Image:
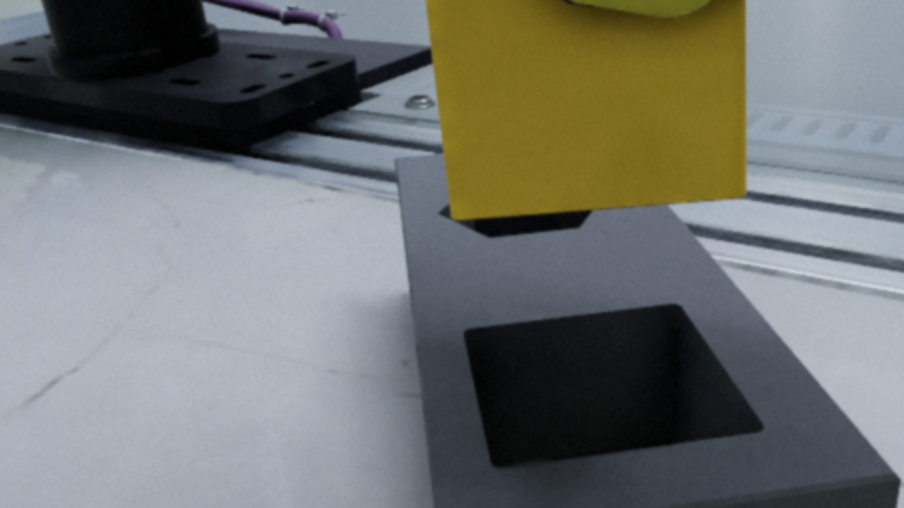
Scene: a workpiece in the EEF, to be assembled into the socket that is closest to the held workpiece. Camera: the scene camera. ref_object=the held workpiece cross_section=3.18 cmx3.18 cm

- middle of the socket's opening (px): [598, 374]
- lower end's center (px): [590, 171]
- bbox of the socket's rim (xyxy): [462, 302, 767, 469]
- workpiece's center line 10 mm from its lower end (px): [584, 90]
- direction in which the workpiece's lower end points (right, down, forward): [0.09, 0.94, 0.34]
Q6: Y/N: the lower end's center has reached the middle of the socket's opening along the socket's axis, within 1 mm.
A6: no
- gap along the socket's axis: 29.2 mm
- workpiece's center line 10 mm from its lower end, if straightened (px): [588, 92]
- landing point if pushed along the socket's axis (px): [593, 373]
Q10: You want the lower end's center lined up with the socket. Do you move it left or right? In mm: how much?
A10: 0.6 mm right
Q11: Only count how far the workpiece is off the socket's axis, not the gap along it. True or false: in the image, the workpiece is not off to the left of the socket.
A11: False
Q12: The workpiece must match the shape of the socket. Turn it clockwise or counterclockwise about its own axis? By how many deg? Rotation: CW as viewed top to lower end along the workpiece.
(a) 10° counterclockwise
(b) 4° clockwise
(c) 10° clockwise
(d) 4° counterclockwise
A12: a
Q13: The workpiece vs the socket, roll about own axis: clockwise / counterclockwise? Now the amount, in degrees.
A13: 10° clockwise
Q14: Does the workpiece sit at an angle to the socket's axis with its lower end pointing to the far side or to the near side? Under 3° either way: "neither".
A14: near side
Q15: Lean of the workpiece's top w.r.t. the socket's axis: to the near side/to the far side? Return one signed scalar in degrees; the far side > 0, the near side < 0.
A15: 5
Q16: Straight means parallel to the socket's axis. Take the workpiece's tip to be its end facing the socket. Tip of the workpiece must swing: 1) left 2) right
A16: 1
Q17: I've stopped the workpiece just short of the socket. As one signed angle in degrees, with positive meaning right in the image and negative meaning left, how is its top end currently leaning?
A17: -2°
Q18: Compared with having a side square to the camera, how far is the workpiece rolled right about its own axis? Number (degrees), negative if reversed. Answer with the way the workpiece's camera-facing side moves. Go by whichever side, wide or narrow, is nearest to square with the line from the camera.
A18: 2
